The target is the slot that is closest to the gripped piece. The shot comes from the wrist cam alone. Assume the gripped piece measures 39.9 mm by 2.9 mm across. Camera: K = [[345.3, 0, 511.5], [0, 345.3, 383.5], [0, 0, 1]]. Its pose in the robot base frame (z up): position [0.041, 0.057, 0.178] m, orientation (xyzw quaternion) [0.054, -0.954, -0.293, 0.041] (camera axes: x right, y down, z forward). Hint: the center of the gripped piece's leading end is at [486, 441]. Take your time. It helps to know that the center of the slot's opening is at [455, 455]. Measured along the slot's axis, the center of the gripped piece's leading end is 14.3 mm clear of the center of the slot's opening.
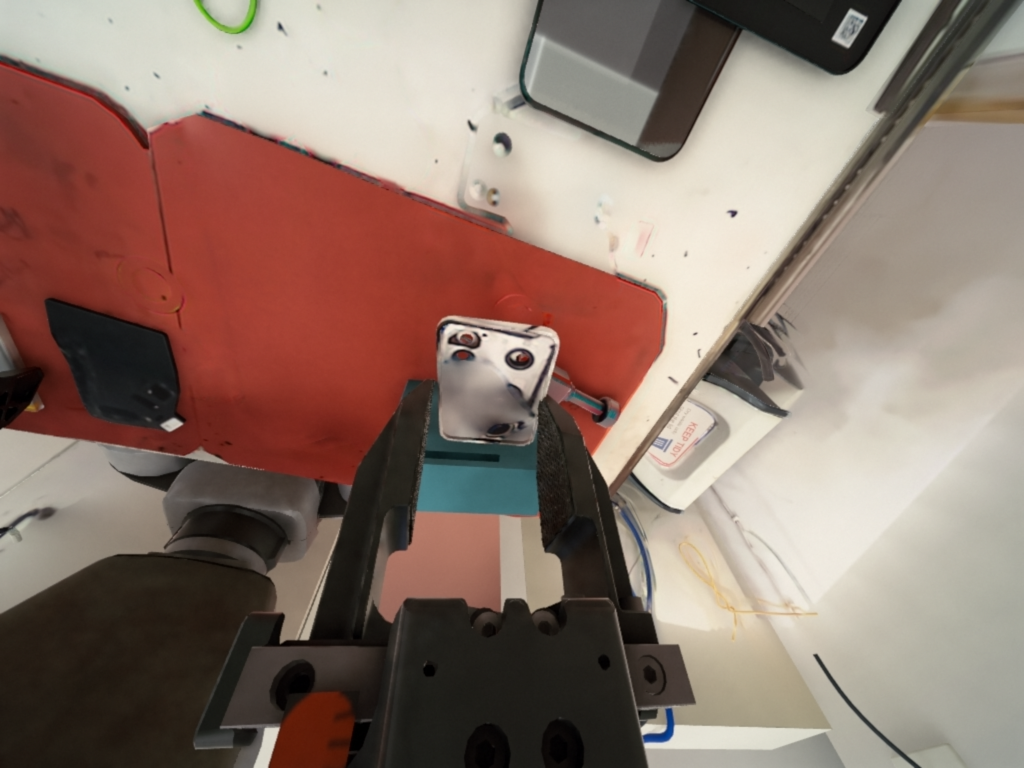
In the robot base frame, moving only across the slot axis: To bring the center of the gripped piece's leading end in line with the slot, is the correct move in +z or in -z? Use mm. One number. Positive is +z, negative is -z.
-4.0
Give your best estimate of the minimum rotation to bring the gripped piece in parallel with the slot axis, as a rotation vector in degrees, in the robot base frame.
[12, 0, 0]
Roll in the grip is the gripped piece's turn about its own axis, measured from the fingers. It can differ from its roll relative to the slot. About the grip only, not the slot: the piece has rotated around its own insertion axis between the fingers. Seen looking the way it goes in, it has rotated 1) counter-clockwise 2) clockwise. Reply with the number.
2
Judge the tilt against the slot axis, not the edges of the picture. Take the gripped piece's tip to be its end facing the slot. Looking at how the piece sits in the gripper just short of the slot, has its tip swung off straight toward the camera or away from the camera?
Its tip has swung 12° away from the camera.
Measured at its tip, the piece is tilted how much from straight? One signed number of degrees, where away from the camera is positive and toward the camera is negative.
+12°
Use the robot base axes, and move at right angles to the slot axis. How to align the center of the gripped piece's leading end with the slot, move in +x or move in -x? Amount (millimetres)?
+x, 13.4 mm
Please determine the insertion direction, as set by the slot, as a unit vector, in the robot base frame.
[0.00, 1.00, 0.00]
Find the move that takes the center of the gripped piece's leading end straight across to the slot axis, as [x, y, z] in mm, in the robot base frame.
[13.4, 0.0, -4.0]
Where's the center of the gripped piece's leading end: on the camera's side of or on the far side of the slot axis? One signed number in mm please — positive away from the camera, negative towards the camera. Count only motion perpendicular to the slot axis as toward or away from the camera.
-3.9
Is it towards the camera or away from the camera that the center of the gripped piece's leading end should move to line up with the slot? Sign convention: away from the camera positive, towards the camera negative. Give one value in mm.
3.9
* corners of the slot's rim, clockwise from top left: [410, 449], [500, 454], [500, 462], [407, 457]
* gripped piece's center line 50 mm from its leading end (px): [497, 354]
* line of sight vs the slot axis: 44 deg
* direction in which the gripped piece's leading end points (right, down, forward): [-0.13, 0.69, 0.71]
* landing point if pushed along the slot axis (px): [483, 463]
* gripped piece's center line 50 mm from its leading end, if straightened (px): [498, 338]
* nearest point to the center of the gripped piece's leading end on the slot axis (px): [456, 432]
